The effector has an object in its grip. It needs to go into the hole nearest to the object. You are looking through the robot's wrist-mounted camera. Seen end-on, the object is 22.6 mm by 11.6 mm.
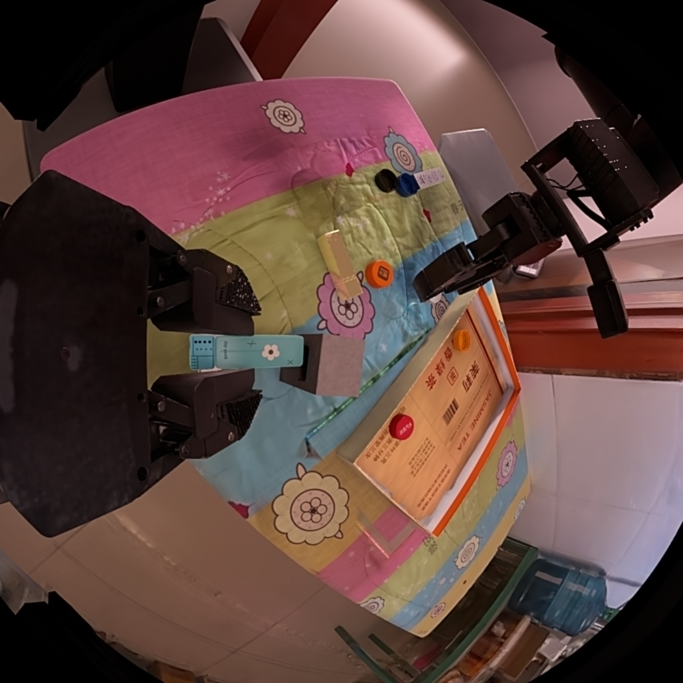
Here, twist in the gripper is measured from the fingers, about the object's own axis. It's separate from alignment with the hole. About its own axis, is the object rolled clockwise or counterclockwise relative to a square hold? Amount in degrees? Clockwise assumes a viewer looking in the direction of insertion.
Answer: 8° clockwise
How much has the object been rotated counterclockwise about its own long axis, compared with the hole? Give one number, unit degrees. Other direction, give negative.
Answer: -5
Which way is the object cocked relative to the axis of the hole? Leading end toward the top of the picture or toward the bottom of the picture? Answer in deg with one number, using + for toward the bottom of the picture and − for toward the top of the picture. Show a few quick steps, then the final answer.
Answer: Leading end at x=301, y=350
50 mm back along its center line: x=235, y=351
If it were straight, that would be at x=236, y=342
The difference has a component of 9.3 px toward the bottom of the picture
At about 1.46 px/mm, that's 9.3 / 1.46 = 6.4 mm
Its rear end leans asin(6.4 / 50) = 7° that way, so its leading end points toward the top of the picture
=> -7
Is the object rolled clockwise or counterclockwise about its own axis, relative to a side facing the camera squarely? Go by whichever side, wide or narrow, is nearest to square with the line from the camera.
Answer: Clockwise
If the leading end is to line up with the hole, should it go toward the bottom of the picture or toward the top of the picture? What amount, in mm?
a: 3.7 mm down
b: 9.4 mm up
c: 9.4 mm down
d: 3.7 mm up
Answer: c
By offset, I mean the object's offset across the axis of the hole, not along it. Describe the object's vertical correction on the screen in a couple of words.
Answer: Move it down
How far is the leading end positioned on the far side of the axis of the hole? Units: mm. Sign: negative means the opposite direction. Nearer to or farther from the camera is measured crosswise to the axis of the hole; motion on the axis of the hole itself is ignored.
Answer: -2.6
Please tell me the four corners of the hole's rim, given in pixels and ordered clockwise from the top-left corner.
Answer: x=300, y=344, x=309, y=345, x=305, y=382, x=296, y=379
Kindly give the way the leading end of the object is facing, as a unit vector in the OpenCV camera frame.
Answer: [0.85, 0.00, 0.53]
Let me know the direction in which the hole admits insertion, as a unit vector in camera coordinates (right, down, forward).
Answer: [0.84, 0.13, 0.53]
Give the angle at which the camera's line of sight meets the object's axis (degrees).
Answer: 66
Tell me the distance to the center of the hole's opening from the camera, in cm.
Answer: 22.5 cm
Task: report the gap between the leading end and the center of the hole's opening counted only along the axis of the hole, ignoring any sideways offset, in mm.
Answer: 3.5
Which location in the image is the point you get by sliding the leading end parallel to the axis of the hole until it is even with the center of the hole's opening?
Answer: x=305, y=351
